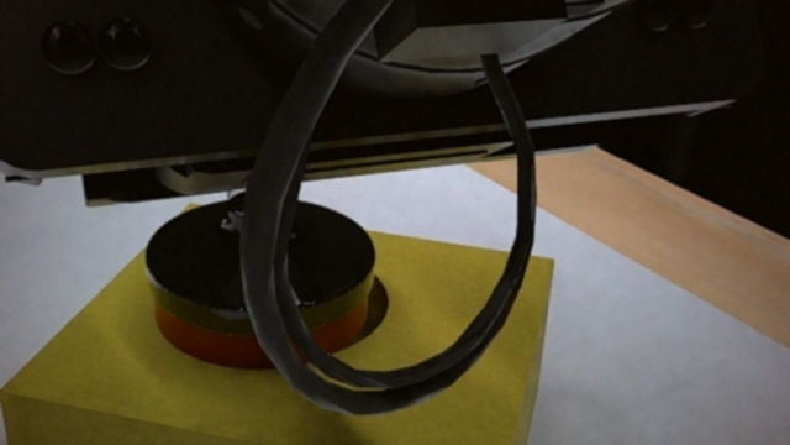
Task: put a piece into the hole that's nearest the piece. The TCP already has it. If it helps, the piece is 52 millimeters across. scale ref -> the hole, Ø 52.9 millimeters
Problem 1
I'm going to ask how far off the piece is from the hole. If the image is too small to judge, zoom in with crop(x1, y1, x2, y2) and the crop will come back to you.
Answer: crop(150, 15, 580, 445)
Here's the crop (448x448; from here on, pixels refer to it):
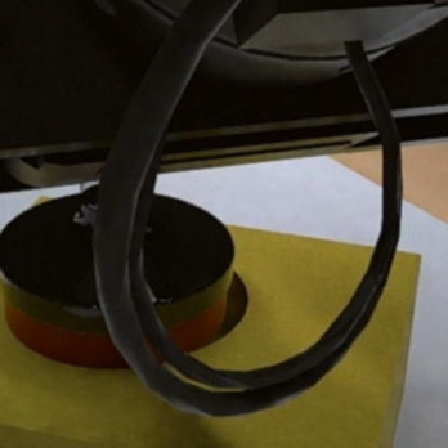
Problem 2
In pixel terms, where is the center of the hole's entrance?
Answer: (134, 295)
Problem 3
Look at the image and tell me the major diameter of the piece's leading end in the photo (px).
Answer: 221
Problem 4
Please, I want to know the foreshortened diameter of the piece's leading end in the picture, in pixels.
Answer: 119
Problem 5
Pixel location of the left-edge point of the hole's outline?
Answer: (17, 298)
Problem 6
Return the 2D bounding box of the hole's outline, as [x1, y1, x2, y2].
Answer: [17, 241, 248, 361]
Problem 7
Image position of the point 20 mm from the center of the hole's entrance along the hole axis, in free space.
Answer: (133, 218)
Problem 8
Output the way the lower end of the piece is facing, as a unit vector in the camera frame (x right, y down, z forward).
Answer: [-0.06, 0.88, 0.47]
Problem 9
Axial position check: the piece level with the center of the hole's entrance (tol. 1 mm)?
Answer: yes
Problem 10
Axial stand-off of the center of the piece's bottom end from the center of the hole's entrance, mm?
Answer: 0.9 mm
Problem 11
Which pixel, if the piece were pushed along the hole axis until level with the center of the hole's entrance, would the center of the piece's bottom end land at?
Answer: (116, 307)
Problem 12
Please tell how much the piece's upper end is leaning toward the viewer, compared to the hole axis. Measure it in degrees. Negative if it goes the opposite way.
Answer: 1
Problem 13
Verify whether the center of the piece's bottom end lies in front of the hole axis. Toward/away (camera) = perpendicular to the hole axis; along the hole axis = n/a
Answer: yes
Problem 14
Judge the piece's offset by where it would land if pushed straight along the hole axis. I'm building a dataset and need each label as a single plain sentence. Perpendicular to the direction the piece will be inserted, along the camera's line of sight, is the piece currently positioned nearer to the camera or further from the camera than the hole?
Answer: It is positioned nearer to the camera.
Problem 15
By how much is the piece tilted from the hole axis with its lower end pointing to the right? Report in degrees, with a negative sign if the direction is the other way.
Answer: -1
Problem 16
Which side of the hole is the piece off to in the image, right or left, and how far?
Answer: Left, 4.0 mm
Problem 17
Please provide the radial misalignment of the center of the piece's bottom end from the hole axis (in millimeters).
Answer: 6.5
